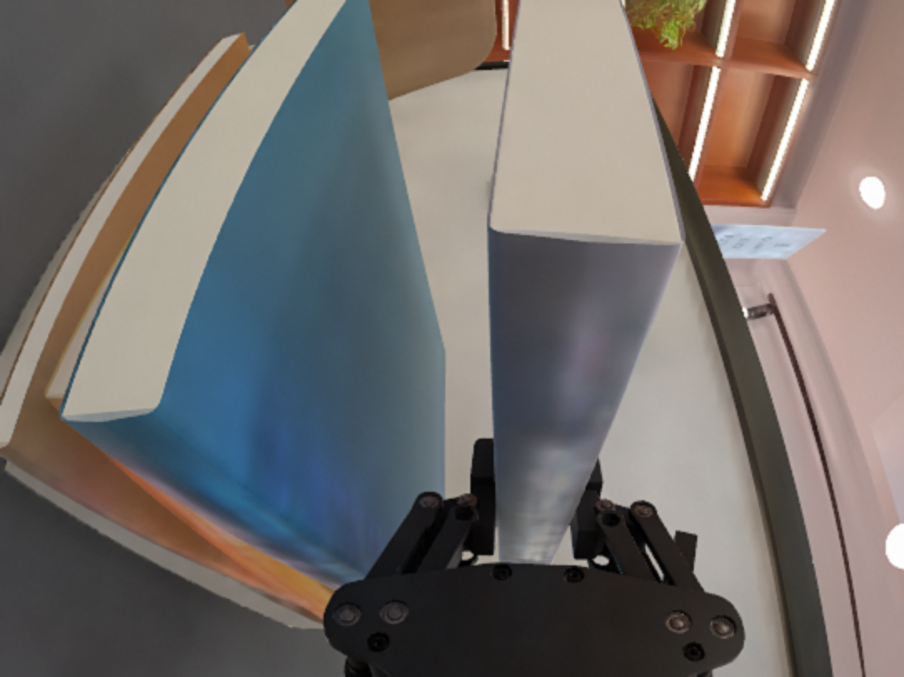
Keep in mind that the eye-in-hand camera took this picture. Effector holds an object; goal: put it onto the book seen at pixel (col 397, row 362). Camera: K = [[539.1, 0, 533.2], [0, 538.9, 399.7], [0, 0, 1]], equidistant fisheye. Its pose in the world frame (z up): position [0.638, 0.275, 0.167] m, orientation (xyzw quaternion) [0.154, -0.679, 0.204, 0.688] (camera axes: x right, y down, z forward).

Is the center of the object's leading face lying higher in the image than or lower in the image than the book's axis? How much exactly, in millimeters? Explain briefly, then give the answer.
Leading end at x=510, y=293, book at x=397, y=362
Gap along the axis ≈ 43.2 mm
Pushed straight on, it lands at x=393, y=302
Its miss has a component of 59.5 px up in the image
Scale that way ≈ 2.71 px/mm
Offset = 59.5 / 2.71 = 22.0 mm
So: 22.0 mm higher
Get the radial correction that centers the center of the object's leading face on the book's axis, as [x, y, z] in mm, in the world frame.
[-13.1, 17.7, 0.0]
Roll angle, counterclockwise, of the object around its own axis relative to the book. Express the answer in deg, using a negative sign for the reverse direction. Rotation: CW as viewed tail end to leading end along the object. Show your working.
Across its leading end, its midline runs from x=496, y=525 to x=520, y=156
Matched to the book, that would run from x=496, y=523 to x=520, y=159
So it's rolled about 1° counterclockwise
So: 1
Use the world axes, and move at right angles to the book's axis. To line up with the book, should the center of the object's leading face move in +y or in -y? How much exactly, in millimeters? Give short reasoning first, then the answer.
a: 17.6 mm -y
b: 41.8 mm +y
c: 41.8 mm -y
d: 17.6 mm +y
Move down in the image ≈ 22.0 mm, along [-0.61, 0.79, 0.00]
Move away from the camera ≈ -0.4 mm, along [-0.79, -0.61, 0.00]
y: 22.0 × 0.79 + -0.4 × -0.61 = 17.6 mm
So: d
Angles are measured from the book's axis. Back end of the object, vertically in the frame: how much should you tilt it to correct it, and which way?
6°, up
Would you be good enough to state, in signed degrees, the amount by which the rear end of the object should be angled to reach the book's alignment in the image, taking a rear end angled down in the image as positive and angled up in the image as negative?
-6°
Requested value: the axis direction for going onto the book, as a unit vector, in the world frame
[0.00, 0.00, -1.00]
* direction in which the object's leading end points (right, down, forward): [-1.00, -0.05, -0.03]
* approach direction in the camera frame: [-1.00, 0.06, -0.03]
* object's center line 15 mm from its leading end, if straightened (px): x=551, y=291
